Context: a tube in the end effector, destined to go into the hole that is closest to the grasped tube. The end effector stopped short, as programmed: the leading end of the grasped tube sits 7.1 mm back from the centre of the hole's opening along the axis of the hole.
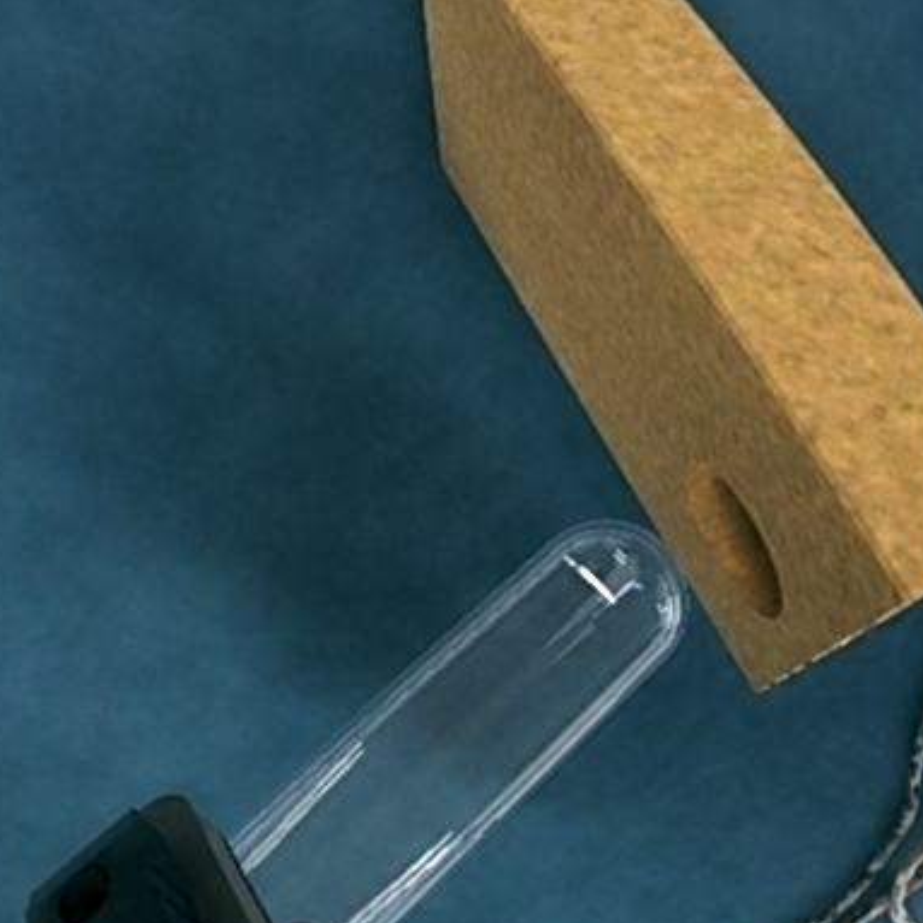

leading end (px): (660,551)

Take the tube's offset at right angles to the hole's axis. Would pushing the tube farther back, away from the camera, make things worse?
Yes

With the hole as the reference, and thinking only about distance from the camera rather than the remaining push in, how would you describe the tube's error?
Further from the camera than the target
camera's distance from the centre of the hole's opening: 11.5 cm
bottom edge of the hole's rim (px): (774,619)
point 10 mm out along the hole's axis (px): (660,580)
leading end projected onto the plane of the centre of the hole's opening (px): (709,525)

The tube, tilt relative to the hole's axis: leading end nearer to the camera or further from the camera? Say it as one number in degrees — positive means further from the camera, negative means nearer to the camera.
14

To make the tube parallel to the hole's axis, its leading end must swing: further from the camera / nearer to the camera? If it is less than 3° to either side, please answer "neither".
nearer
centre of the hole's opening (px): (731,541)
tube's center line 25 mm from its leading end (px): (515,687)

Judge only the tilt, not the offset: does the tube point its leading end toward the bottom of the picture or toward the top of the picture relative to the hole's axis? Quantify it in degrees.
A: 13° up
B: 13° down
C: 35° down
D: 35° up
A

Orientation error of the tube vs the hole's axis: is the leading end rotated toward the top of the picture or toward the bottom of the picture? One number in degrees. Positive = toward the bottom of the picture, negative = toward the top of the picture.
-13
